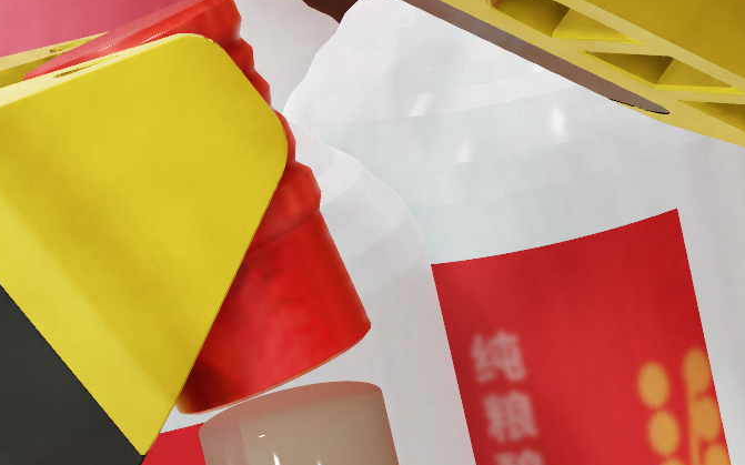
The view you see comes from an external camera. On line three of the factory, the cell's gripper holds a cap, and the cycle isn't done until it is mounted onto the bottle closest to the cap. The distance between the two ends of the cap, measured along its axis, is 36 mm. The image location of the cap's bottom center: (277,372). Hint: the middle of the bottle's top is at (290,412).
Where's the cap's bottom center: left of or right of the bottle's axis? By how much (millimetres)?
0 mm

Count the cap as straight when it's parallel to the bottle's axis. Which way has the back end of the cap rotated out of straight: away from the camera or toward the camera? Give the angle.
Away from the camera, 7°

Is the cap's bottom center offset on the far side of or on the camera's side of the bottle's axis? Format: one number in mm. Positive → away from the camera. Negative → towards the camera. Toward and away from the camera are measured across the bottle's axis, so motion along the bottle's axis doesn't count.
+2

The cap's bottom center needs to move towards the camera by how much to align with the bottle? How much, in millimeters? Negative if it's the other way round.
+2

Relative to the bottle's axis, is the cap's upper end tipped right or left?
Left

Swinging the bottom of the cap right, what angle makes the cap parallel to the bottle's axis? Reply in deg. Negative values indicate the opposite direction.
-11
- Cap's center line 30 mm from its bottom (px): (149,94)
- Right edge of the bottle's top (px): (383,390)
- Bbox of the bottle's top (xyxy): [198, 380, 382, 445]
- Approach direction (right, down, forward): [0.20, 0.94, 0.28]
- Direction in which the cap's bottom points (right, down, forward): [0.40, 0.90, 0.18]
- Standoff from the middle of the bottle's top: 4 mm
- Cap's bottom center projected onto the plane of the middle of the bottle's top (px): (285,407)
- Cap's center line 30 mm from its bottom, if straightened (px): (207,79)
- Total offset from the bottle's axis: 2 mm
